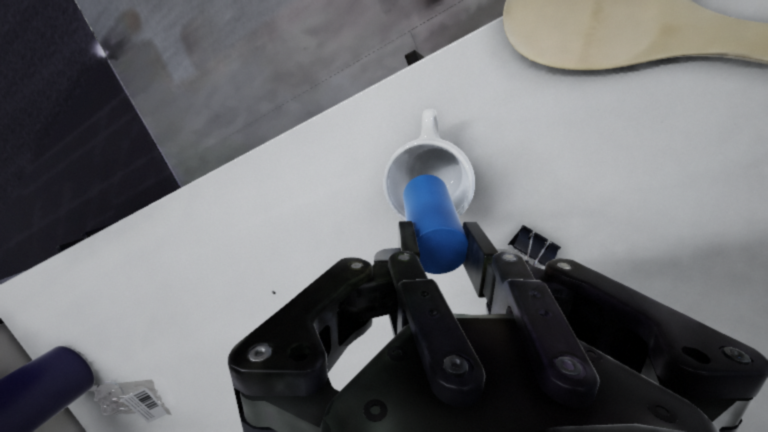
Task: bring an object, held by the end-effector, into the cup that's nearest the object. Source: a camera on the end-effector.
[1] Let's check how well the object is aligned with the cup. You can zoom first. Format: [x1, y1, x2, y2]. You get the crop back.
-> [310, 120, 500, 310]
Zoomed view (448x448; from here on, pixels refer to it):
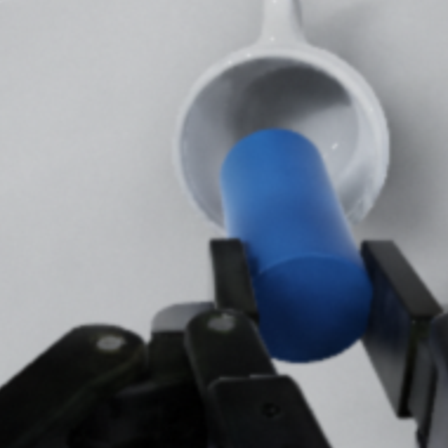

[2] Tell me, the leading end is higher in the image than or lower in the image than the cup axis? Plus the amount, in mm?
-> Lower, 2.7 mm

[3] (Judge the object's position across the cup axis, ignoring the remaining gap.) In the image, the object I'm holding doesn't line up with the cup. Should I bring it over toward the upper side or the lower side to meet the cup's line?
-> upper

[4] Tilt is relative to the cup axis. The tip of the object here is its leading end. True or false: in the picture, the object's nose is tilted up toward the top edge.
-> True

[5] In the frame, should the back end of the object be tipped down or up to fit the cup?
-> up

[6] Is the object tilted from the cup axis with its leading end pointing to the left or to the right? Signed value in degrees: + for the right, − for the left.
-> -17

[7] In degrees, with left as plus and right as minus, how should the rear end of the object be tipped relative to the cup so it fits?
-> +17°

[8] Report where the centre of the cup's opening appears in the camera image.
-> (274, 157)

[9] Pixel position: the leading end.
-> (271, 176)

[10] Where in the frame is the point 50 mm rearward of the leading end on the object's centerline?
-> (298, 281)

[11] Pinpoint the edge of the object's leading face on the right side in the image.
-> (324, 173)

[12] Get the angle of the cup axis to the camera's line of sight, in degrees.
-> 17 degrees

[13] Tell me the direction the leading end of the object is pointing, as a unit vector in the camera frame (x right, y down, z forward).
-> [-0.01, -0.52, 0.85]

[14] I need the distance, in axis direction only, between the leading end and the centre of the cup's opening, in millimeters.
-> 10.4 mm

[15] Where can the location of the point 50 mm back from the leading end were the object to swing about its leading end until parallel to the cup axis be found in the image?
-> (232, 237)

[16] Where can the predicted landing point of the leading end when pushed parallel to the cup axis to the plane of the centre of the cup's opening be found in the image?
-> (278, 166)

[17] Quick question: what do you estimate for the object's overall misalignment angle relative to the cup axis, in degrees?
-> 21 degrees
